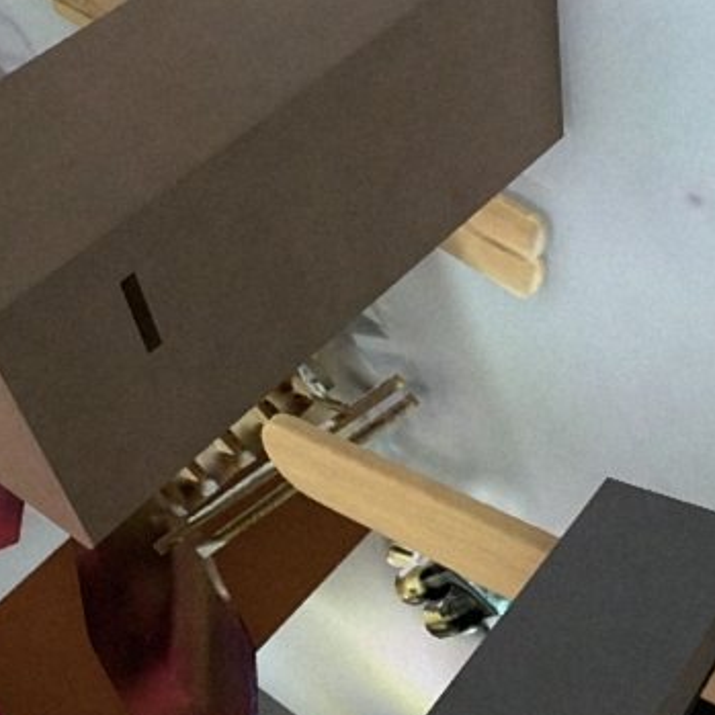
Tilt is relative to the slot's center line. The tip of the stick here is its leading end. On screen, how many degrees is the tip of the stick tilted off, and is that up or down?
2.8°, down
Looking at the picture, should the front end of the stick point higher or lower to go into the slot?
higher
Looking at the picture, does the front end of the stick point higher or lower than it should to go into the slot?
lower
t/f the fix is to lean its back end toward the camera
false
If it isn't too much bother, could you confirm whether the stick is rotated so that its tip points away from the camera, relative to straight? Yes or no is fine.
Yes
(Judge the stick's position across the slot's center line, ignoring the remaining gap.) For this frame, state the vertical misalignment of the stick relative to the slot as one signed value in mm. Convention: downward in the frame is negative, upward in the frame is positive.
-5.9 mm
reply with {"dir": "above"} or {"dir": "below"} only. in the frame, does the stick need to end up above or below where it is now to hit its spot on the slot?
{"dir": "above"}
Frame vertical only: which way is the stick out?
Toward the bottom
